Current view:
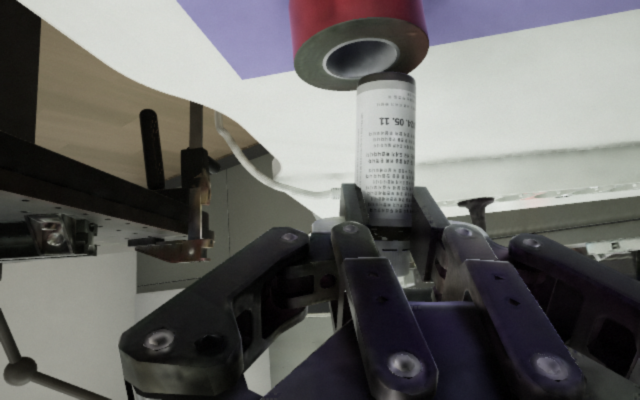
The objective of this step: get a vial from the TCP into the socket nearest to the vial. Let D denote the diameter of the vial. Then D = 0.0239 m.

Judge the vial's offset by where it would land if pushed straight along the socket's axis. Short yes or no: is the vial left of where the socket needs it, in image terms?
No
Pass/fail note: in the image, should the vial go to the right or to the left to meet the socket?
To the left
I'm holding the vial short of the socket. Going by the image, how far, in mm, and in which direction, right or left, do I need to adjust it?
9 mm, left
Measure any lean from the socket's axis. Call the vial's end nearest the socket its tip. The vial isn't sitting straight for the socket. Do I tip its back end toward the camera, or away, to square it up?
Toward
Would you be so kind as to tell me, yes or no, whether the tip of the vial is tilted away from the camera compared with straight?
No
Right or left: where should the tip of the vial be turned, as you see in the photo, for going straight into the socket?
left
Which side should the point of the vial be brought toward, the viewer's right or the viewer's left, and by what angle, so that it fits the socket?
The viewer's left, 8°
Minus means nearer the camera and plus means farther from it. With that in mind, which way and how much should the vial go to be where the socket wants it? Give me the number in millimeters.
-11 mm
